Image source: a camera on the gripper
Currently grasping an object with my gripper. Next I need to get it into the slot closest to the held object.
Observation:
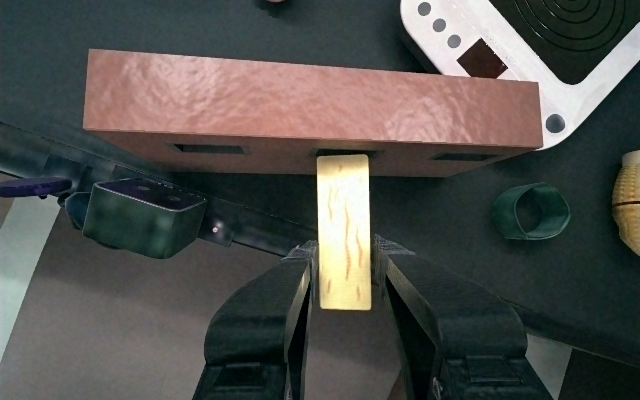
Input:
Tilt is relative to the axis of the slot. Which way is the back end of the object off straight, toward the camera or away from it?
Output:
Away from the camera, by 5°.
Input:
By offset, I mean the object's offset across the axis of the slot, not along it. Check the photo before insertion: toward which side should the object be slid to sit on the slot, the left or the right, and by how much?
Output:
The right, 1.5 mm
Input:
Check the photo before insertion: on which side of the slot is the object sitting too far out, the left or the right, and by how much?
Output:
The left, 1.5 mm
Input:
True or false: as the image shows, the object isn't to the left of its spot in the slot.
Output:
False
